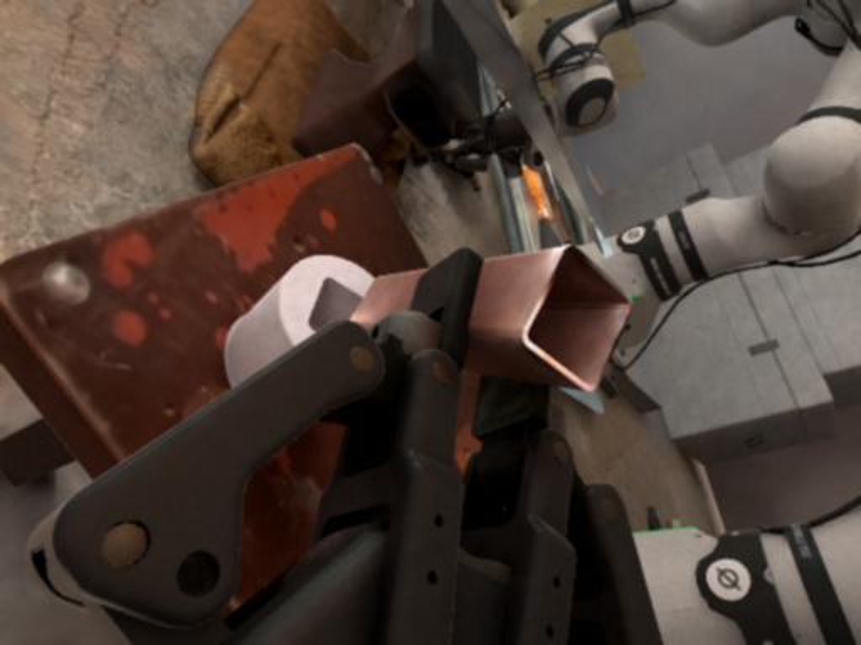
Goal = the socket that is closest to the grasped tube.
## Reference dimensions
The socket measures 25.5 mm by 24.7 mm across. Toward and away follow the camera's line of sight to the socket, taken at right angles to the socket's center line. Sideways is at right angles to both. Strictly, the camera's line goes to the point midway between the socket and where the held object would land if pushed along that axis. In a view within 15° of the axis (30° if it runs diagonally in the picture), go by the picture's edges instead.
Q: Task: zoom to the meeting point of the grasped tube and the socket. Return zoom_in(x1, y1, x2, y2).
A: zoom_in(220, 110, 570, 460)
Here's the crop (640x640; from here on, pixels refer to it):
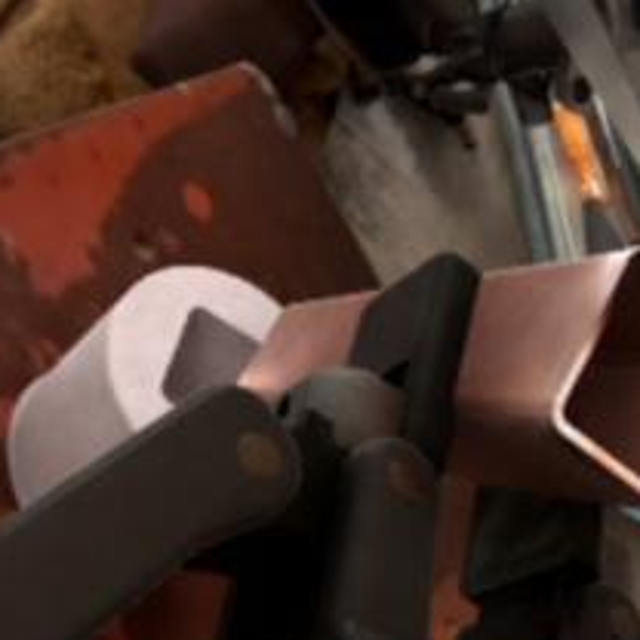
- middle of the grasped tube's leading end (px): (303, 379)
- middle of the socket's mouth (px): (226, 376)
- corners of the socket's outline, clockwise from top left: (193, 301), (287, 359), (259, 453), (157, 395)
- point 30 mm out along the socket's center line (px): (307, 313)
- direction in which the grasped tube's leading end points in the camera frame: [-0.46, -0.01, 0.89]
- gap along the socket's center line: 9.0 mm
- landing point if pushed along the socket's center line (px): (280, 396)
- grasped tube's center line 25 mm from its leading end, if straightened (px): (376, 328)

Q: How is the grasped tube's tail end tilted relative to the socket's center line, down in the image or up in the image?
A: down

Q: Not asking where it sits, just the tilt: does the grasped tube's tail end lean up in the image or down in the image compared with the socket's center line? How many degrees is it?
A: 12° down

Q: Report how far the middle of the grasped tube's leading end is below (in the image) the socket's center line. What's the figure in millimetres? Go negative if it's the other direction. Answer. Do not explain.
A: 10.2

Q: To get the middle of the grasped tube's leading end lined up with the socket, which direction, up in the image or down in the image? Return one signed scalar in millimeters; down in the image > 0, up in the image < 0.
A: -10.2

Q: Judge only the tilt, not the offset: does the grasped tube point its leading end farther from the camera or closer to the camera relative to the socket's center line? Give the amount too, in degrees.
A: 25° farther

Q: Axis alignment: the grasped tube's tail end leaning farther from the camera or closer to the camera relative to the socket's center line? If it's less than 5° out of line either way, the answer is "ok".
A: closer

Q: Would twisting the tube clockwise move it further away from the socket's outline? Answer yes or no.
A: Yes

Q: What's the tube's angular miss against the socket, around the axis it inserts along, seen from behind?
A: 3 degrees clockwise

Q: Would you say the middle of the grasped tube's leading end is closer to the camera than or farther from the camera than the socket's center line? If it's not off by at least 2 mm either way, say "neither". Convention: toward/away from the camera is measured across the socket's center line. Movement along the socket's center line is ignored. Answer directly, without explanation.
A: farther
